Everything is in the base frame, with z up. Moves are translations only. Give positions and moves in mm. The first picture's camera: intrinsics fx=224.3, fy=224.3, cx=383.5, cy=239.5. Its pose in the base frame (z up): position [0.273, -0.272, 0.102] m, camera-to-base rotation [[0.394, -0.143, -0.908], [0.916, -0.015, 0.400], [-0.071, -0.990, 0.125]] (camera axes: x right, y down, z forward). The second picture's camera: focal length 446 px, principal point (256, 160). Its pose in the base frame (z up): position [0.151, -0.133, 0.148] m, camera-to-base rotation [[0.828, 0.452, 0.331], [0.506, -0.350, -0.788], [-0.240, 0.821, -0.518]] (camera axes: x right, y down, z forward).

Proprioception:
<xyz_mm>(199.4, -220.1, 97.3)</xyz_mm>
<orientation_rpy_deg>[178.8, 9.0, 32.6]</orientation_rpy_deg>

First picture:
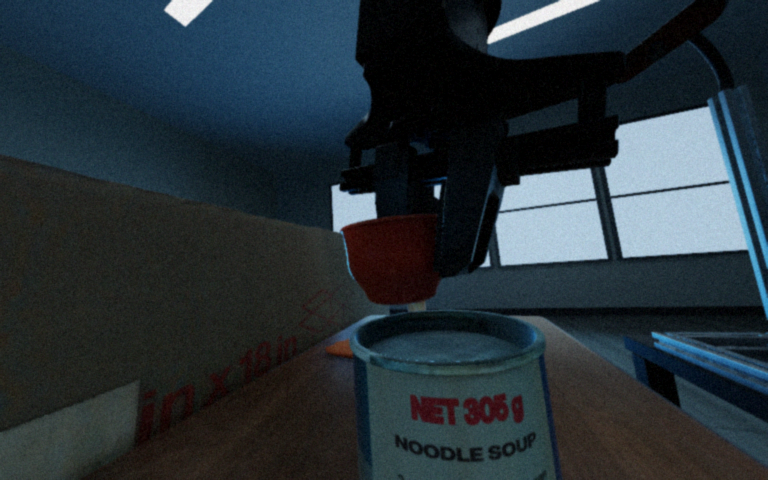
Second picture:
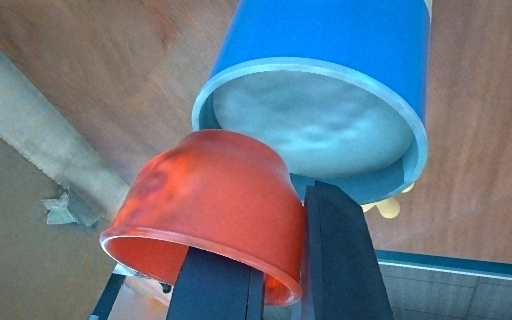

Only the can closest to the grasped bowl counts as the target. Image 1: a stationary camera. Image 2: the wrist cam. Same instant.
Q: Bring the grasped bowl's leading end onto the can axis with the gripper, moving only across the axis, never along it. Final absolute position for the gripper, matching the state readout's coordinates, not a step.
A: (215.8, -215.0, 97.3)
